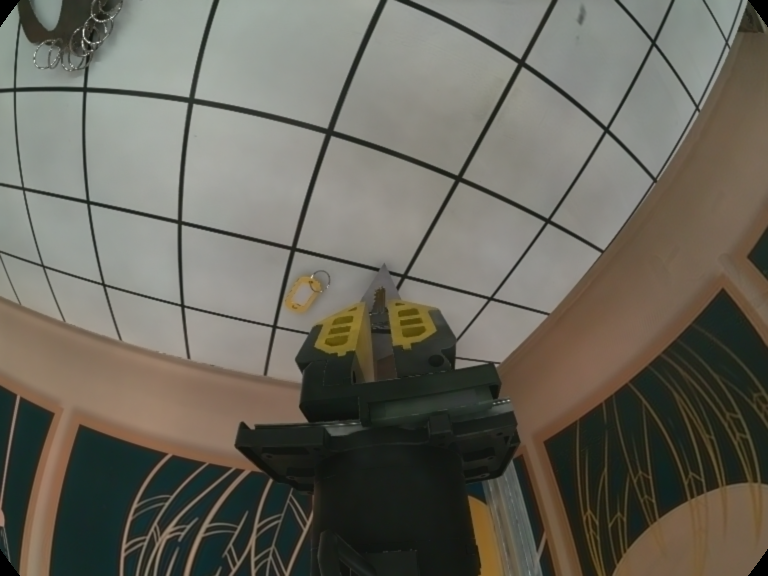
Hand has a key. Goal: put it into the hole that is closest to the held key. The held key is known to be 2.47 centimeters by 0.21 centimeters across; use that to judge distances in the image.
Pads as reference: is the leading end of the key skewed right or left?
left
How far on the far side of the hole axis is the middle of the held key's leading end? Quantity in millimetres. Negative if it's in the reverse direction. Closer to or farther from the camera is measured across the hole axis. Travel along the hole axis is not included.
-0.5
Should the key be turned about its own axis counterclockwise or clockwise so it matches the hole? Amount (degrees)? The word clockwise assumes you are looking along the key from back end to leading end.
14° clockwise
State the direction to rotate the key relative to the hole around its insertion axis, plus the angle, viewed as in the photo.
clockwise, 14°
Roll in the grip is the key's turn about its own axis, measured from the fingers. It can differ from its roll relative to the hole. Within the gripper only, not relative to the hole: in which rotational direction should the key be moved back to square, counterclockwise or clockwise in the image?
Clockwise
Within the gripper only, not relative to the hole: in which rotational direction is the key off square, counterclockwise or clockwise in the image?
Counterclockwise
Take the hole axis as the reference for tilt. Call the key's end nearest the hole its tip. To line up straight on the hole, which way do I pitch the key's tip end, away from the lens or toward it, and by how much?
Toward the lens, 17°
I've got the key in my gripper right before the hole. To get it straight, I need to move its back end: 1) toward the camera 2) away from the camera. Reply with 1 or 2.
2
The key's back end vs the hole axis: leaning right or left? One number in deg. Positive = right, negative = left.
0
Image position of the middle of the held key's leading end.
[379, 327]
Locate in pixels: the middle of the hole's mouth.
[379, 331]
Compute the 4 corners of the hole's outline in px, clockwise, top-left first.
[360, 328], [399, 329], [399, 334], [359, 332]
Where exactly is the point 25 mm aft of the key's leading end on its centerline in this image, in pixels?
[379, 310]
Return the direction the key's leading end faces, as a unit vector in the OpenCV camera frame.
[-0.01, 0.51, 0.86]
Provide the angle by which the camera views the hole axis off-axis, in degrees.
40
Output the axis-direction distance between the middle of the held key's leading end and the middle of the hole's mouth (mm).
4.7
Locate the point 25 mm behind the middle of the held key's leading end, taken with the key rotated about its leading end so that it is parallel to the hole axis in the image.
[379, 300]
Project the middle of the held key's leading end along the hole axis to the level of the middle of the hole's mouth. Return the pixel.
[379, 331]
